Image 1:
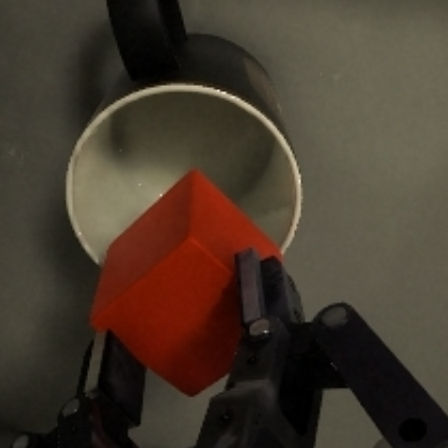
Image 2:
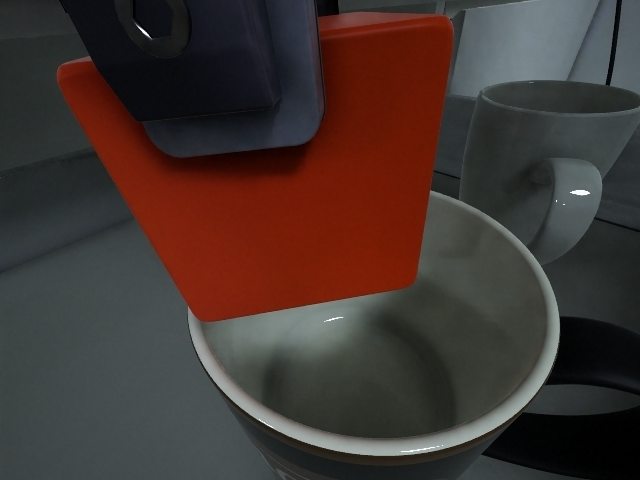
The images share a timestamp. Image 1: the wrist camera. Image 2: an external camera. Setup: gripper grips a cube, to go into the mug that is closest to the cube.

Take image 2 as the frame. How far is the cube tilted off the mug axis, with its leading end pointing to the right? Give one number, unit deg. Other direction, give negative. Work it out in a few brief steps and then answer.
Leading end at (299, 240)
20 mm back along its center line: (287, 177)
If it were straight, that would be at (291, 176)
The difference has a component of 3.3 px to the left
At about 4.08 px/mm, that's 3.3 / 4.08 = 0.8 mm
Its back end leans asin(0.8 / 20) = 2° that way, so its leading end points to the right
=> 2

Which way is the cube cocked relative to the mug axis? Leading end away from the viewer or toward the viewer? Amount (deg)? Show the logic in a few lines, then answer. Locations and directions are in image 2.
Leading end at (299, 240)
20 mm back along its center line: (287, 177)
If it were straight, that would be at (291, 176)
The difference has a component of 0.2 px toward the viewer
At about 1.9 px/mm, that's 0.2 / 1.9 = 0.1 mm
Its back end leans asin(0.1 / 20) = 0° that way
=> 0°

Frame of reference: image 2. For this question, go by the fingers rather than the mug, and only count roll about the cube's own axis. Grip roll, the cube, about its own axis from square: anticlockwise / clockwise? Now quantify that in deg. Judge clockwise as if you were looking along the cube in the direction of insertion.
14° anticlockwise

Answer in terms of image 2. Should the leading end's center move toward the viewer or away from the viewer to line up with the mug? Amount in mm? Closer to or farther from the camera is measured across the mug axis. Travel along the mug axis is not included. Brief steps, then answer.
Image 2: leading end at (299, 240), mug at (359, 256)
Image 1: leading end at (194, 247), mug at (182, 206)
Let g be the gap along the axis, d the offset away from image 2's camera, and s the offset to the right in image 2
s ≈ -16.5 mm
In image 2 it looks 3.9 mm out along the axis: 0.74 g + 0.67 d + 0.09 s = 3.9
In image 1 it looks 7.2 mm across the axis (right is positive): -0.71 d - 0.71 s = 7.2
Solving: g = 1.5 mm, d = 6.4 mm
=> 6.4 mm toward

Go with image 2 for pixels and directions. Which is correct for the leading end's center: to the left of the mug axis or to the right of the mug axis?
Left

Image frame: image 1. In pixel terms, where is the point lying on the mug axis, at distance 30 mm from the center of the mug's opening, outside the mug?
(176, 245)

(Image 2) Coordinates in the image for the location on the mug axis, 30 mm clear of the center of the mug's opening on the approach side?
(363, 150)

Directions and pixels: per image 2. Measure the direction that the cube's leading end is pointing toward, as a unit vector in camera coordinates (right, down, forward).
[0.10, 0.77, 0.63]

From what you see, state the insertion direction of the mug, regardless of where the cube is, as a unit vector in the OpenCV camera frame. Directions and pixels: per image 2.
[0.06, 0.78, 0.63]

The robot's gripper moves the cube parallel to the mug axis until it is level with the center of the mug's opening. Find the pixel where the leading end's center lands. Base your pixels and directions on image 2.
(299, 245)

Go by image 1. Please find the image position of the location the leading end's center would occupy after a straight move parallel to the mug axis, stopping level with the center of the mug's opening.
(194, 245)

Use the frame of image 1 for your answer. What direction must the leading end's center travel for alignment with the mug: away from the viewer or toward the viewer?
Toward

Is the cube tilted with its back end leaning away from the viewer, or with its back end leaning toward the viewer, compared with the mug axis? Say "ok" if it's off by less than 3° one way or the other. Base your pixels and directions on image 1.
ok
